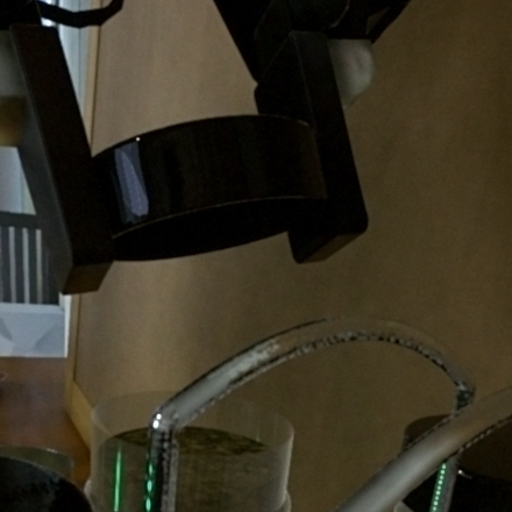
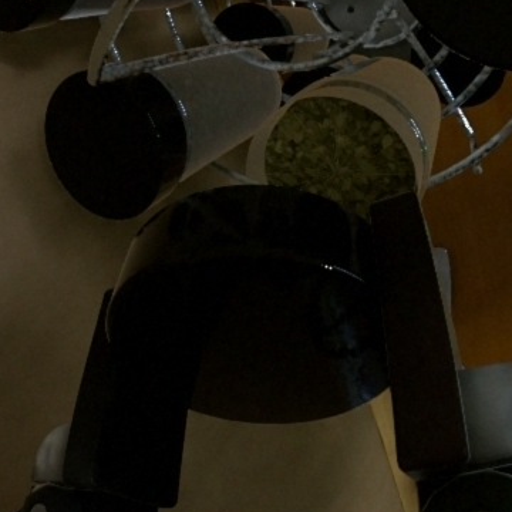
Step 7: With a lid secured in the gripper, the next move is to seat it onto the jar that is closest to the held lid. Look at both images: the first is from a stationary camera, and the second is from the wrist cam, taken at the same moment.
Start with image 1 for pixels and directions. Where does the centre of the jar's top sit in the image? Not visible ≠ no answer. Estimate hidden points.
(192, 455)
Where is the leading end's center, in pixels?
(214, 232)
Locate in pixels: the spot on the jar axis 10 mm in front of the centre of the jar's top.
(196, 408)
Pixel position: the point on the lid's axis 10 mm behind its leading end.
(201, 176)
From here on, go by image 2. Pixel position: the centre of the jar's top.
(336, 173)
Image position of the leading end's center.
(261, 297)
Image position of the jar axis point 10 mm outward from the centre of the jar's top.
(324, 188)
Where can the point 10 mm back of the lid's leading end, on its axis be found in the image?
(256, 348)
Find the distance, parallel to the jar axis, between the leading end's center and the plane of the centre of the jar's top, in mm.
42.6 mm
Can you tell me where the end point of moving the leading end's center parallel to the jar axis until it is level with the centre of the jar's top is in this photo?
(332, 198)
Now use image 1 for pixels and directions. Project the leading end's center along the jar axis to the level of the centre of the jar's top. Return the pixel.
(198, 444)
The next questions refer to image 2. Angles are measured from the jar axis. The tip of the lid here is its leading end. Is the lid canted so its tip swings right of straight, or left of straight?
Left
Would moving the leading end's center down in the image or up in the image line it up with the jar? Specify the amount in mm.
6.5 mm up
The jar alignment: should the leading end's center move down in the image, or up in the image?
Up
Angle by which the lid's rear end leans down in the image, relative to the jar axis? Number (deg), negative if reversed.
12
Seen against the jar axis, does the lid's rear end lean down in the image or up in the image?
Down
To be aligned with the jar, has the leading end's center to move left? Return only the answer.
No
